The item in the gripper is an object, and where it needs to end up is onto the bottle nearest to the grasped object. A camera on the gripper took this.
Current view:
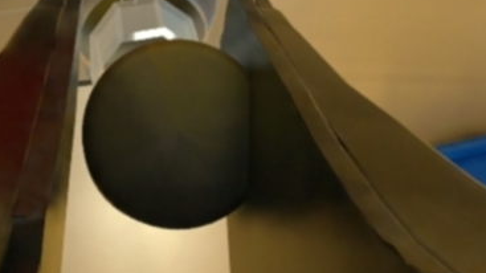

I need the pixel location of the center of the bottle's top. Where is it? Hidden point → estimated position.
(150, 82)

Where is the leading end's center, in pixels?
(166, 142)

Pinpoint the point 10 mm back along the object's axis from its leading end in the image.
(172, 137)

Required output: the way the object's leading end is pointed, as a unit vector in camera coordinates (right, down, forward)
[-0.11, 0.14, 0.98]

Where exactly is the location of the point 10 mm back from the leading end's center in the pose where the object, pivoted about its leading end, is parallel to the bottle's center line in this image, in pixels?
(172, 176)

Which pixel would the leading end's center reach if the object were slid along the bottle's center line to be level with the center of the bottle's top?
(160, 107)

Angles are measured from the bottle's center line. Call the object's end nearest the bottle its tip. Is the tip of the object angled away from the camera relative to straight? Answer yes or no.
yes

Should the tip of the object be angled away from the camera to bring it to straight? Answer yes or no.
no

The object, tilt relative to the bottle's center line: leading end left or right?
Left

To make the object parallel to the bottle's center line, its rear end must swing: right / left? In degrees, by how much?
6° left

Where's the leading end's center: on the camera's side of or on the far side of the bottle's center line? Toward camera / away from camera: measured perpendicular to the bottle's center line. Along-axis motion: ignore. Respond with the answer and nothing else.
Far side

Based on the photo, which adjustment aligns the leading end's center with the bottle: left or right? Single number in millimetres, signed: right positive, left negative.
-1

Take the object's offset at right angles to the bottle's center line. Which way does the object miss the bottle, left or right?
right

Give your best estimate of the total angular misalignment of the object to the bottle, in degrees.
36
